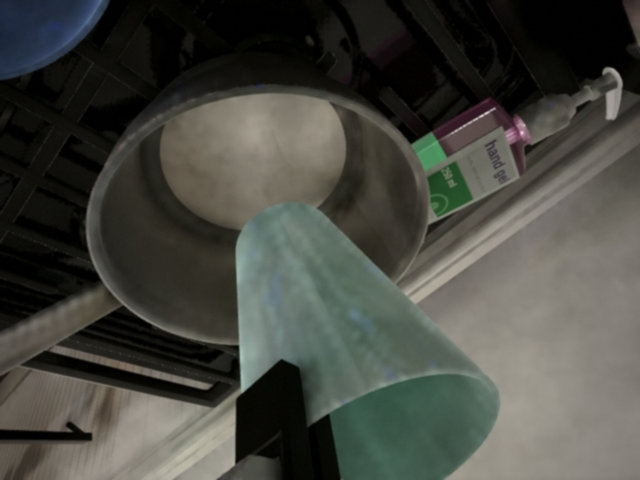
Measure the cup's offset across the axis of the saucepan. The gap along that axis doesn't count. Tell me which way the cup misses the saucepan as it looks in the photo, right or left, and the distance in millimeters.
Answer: Right, 7.7 millimeters

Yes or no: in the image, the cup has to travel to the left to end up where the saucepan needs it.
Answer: Yes

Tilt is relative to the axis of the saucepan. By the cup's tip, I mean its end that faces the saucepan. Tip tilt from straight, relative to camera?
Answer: 6° away from the camera.

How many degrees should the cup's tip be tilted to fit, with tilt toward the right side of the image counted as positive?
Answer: 7°

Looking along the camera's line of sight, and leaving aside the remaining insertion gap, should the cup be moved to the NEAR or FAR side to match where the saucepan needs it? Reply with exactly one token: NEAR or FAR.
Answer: FAR
